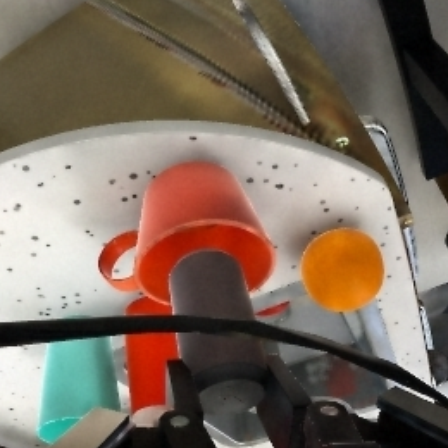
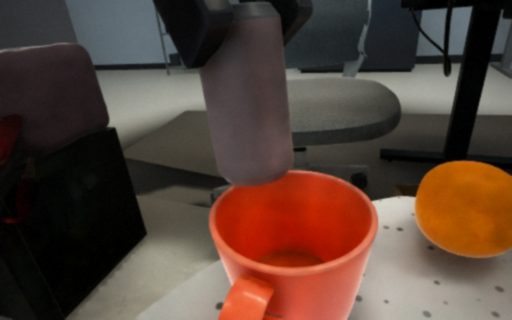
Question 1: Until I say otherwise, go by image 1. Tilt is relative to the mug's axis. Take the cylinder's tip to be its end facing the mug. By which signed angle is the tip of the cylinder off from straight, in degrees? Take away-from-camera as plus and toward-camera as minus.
+5°
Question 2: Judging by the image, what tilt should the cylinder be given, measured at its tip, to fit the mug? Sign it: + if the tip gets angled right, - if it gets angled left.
2°
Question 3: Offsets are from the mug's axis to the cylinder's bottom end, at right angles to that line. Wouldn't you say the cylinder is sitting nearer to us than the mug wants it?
Yes
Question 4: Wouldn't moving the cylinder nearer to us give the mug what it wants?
No
